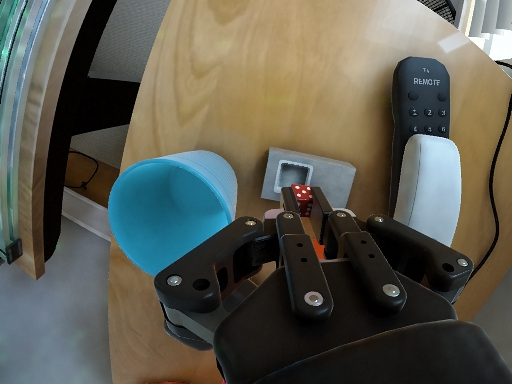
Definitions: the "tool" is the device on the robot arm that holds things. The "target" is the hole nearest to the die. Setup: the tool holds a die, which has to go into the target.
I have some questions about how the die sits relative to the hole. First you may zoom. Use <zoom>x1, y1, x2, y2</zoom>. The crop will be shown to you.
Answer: <zoom>270, 130, 370, 230</zoom>
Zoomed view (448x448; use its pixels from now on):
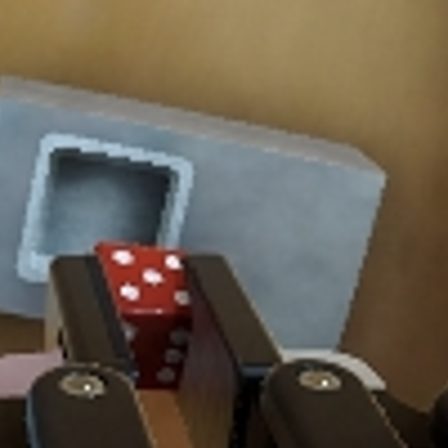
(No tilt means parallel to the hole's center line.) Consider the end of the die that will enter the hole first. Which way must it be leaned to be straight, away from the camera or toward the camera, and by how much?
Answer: Away from the camera, 21°
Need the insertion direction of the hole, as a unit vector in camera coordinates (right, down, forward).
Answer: [0.08, -0.32, 0.94]
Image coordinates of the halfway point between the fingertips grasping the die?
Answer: [132, 318]
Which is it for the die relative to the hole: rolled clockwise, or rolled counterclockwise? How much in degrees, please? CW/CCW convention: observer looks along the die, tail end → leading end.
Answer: 2° counterclockwise
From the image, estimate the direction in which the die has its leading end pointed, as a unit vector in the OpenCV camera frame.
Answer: [0.00, -0.64, 0.77]
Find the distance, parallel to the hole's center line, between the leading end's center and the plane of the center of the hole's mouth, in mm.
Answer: Unclear at this size: about 7 to 27 mm. A closer look would help.
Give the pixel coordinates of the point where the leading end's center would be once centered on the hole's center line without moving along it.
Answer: [110, 252]
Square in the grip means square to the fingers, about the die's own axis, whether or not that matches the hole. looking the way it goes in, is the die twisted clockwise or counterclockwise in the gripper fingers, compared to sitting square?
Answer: clockwise
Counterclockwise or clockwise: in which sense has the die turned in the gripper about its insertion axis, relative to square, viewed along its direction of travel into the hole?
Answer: Clockwise
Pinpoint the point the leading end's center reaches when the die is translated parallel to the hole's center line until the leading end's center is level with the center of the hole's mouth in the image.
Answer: [125, 247]
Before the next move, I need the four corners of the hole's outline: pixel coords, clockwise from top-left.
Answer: [52, 144], [182, 169], [153, 292], [27, 268]
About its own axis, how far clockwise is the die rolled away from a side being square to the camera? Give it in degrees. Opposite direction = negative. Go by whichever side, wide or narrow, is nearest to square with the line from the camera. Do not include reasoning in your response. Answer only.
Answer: 22
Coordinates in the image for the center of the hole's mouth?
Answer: [104, 219]
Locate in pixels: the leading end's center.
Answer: [133, 283]
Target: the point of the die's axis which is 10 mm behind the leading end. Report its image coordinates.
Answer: [142, 328]
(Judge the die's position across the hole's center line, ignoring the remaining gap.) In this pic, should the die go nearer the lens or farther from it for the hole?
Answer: Nearer
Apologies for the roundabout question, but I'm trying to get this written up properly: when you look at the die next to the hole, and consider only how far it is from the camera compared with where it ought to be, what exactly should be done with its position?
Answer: Move it closer to the camera
